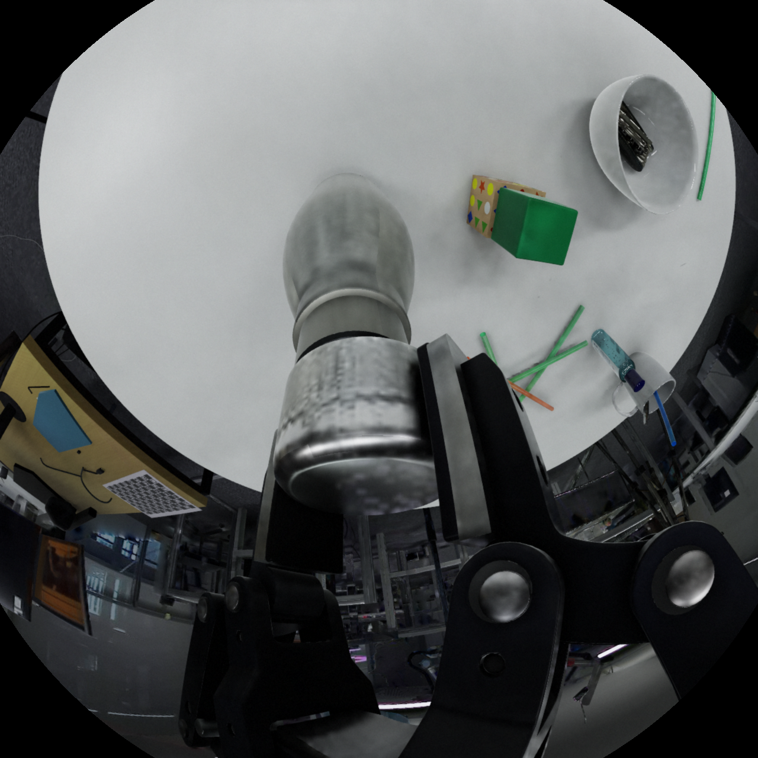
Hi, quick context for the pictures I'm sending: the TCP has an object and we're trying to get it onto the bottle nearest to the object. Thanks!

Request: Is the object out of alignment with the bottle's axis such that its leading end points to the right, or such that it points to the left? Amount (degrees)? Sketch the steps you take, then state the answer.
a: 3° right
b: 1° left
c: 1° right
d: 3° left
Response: Leading end at [365, 393]
20 mm back along its center line: [367, 465]
If it were straight, that would be at [372, 461]
The difference has a component of 5.5 px to the left
At about 4.79 px/mm, that's 5.5 / 4.79 = 1.1 mm
Its rear end leans asin(1.1 / 20) = 3° that way, so its leading end points to the right
=> a

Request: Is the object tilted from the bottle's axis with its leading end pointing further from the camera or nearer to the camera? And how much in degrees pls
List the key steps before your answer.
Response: If it were straight, the object would be seen about 45° from end-on
It's seen about 50° from end-on
Its rear end leans 50 - 45 = 5° further from the camera, so its leading end points nearer to the camera
=> 5° nearer

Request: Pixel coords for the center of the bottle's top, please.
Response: [354, 382]

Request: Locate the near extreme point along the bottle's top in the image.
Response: [349, 330]

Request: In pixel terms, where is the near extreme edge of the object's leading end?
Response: [361, 331]

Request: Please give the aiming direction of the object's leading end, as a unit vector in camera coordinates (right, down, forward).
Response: [-0.04, -0.74, 0.67]

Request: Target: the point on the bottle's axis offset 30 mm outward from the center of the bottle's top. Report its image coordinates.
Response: [362, 488]

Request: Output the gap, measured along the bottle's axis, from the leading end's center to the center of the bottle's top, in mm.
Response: 3.7

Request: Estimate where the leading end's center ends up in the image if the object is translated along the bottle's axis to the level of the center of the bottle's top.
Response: [364, 383]
